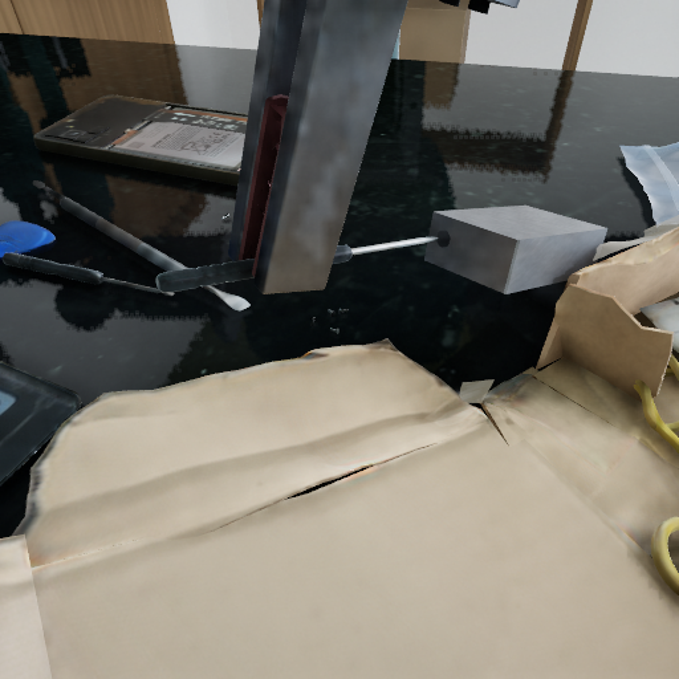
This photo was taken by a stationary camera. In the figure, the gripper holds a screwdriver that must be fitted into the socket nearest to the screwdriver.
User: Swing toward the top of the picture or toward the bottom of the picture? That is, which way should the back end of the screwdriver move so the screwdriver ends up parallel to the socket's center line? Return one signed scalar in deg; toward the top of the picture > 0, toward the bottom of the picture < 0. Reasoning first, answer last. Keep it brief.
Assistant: Leading end at (437, 238)
50 mm back along its center line: (290, 262)
If it were straight, that would be at (301, 253)
The difference has a component of 8.1 px toward the bottom of the picture
At about 4.03 px/mm, that's 8.1 / 4.03 = 2.0 mm
Its back end leans asin(2.0 / 50) = 2° that way, so its leading end points toward the top of the picture
Final answer: 2
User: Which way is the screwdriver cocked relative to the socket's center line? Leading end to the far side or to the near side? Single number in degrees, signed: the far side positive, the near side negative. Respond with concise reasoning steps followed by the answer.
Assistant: Leading end at (437, 238)
50 mm back along its center line: (290, 262)
If it were straight, that would be at (301, 253)
The difference has a component of 12.7 px to the far side
At about 2.25 px/mm, that's 12.7 / 2.25 = 5.6 mm
Its back end leans asin(5.6 / 50) = 6° that way, so its leading end points to the near side
Final answer: -6
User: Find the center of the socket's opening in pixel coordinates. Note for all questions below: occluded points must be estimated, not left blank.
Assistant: (443, 238)
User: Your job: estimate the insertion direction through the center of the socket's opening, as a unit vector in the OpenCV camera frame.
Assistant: [0.78, -0.18, 0.60]
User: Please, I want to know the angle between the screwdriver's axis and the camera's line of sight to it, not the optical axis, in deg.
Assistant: 48
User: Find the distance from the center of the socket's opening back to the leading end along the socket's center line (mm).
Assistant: 3.1
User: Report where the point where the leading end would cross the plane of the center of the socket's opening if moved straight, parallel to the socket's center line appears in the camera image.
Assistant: (443, 237)
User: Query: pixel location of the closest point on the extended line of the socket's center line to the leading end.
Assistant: (436, 239)
